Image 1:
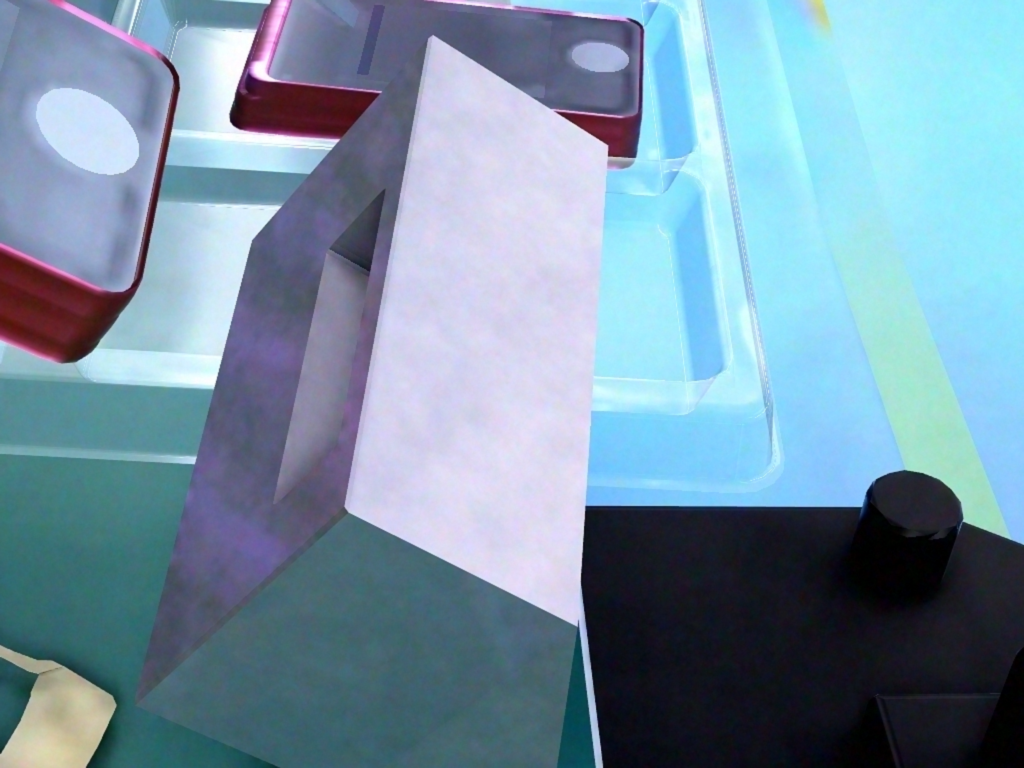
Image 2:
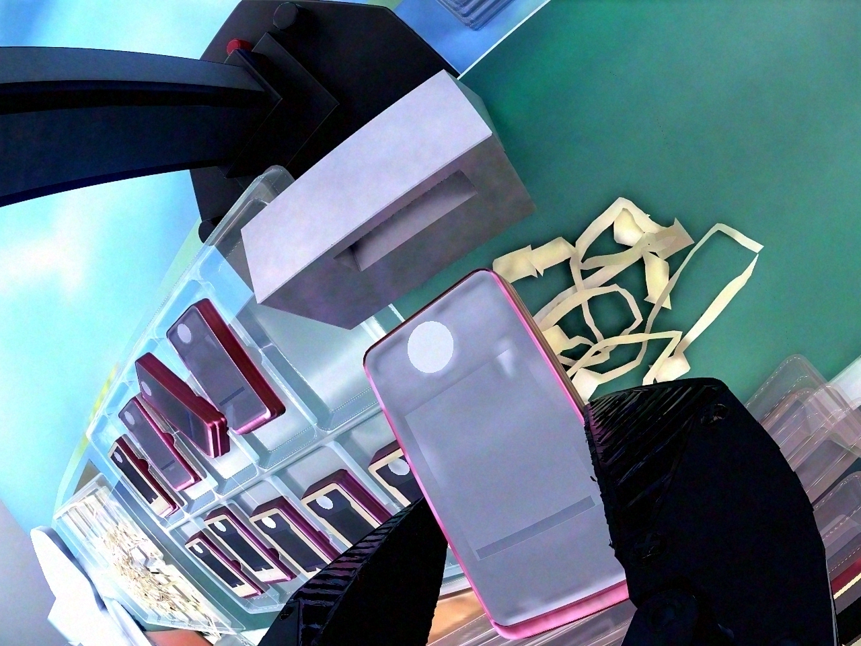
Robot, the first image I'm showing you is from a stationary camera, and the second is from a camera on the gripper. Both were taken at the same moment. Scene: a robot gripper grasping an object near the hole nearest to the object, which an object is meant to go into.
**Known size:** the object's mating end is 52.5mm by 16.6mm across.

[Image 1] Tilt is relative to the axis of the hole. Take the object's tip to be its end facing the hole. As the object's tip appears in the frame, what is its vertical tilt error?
Tip tilted up
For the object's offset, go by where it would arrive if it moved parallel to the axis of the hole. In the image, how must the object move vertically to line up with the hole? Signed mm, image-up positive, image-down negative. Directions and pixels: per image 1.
-2.6 mm
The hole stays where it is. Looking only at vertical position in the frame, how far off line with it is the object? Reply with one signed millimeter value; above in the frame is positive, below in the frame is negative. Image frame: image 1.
+2.6 mm
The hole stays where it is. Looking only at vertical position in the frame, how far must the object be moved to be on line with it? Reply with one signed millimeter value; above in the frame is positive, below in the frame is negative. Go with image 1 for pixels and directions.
-2.6 mm
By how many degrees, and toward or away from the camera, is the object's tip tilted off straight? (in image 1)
2.1 degrees, away from the camera.
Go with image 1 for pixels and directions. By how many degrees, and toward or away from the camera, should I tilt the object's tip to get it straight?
2.1 degrees, toward the camera.
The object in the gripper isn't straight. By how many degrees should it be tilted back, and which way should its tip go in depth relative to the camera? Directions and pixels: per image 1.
2.1°, tip toward the camera
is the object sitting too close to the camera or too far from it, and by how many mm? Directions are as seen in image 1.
too far from the camera, 6.0 mm
